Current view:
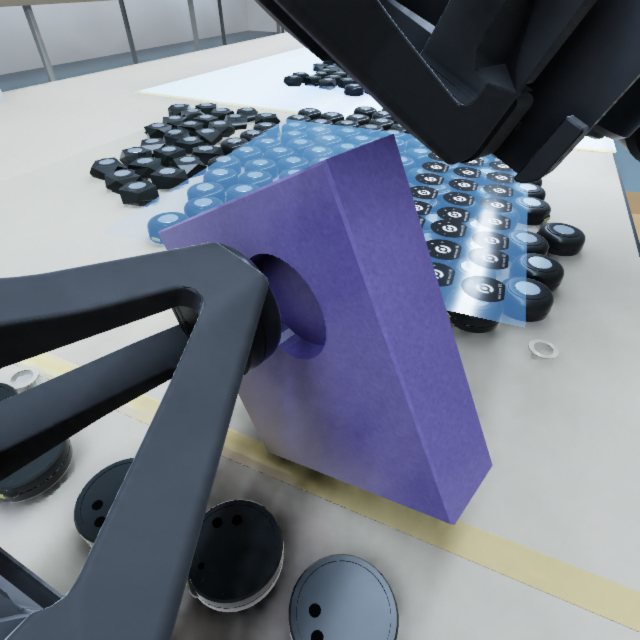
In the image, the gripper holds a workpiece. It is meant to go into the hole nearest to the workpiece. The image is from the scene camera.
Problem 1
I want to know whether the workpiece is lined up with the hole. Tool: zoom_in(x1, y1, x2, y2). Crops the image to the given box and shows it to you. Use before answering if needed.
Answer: zoom_in(120, 130, 420, 430)
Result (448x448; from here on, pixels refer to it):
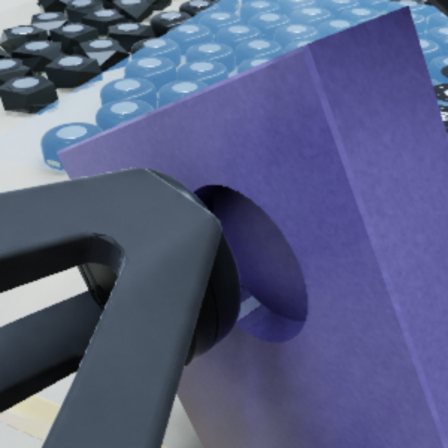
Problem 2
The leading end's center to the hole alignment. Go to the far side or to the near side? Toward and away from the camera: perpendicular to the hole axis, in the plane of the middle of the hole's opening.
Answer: far side
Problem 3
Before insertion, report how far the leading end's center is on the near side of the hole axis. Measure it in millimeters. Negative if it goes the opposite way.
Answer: 6.4
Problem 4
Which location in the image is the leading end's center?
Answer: (190, 247)
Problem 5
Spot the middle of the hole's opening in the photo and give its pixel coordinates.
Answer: (240, 267)
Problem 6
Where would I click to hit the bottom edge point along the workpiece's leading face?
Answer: (233, 317)
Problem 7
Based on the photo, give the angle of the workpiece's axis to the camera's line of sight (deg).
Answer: 61°
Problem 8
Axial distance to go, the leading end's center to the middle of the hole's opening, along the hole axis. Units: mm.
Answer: 9.9 mm
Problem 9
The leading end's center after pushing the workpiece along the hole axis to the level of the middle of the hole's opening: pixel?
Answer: (236, 221)
